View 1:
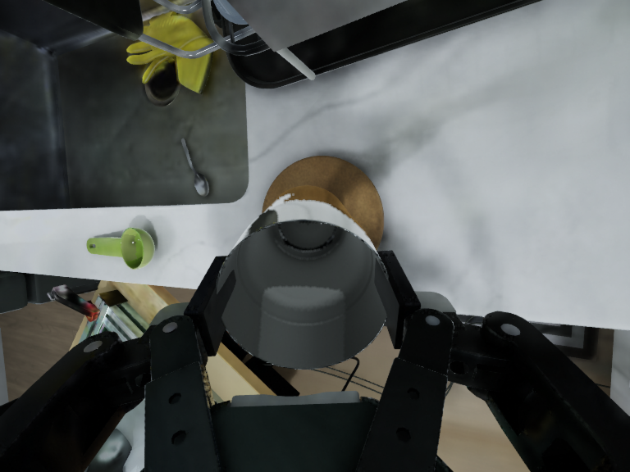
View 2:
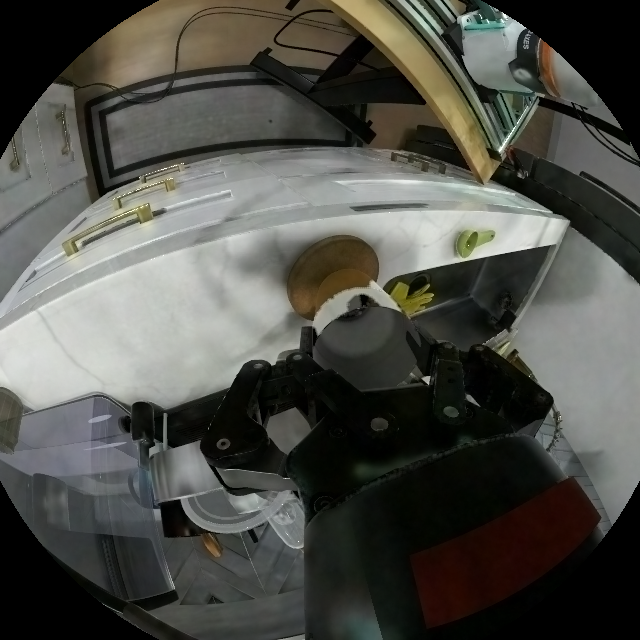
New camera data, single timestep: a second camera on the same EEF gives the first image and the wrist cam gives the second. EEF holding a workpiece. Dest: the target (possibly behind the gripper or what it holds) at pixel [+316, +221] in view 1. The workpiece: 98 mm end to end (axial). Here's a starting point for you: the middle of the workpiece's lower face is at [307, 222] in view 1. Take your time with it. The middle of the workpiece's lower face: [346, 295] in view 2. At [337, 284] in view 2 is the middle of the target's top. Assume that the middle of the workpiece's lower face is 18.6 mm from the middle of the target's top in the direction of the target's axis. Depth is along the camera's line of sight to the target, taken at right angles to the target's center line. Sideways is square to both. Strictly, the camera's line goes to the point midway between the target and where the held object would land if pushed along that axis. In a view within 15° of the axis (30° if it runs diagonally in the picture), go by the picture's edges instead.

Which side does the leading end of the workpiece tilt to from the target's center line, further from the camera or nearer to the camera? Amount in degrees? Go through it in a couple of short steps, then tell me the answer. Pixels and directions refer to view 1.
Leading end at [307, 222]
50 mm back along its center line: [306, 251]
If it were straight, that would be at [273, 225]
The difference has a component of 26.2 px nearer to the camera
At about 1.66 px/mm, that's 26.2 / 1.66 = 15.8 mm
Its rear end leans asin(15.8 / 50) = 18° that way, so its leading end points further from the camera
Final answer: 18 degrees further
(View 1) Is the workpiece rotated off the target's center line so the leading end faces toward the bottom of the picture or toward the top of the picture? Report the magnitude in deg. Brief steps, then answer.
Leading end at [307, 222]
50 mm back along its center line: [306, 251]
If it were straight, that would be at [273, 225]
The difference has a component of 28.6 px toward the bottom of the picture
At about 1.83 px/mm, that's 28.6 / 1.83 = 15.6 mm
Its rear end leans asin(15.6 / 50) = 18° that way, so its leading end points toward the top of the picture
Final answer: 18 degrees up
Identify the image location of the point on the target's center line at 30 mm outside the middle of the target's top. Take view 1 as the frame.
[301, 222]
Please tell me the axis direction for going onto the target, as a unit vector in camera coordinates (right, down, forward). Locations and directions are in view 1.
[0.35, -0.08, 0.93]
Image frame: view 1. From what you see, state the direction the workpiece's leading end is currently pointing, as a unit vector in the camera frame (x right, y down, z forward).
[-0.01, -0.36, 0.93]
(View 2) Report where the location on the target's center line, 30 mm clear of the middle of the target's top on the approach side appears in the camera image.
[352, 302]
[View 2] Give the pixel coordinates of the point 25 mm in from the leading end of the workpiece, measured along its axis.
[350, 306]
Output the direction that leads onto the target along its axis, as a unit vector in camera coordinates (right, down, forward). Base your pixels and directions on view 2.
[-0.39, -0.65, 0.65]
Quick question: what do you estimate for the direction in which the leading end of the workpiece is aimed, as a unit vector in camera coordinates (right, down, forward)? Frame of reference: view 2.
[-0.04, -0.47, 0.88]
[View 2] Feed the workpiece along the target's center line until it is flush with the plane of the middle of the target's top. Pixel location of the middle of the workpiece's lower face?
[337, 284]
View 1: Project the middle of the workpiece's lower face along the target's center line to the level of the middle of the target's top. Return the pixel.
[316, 221]
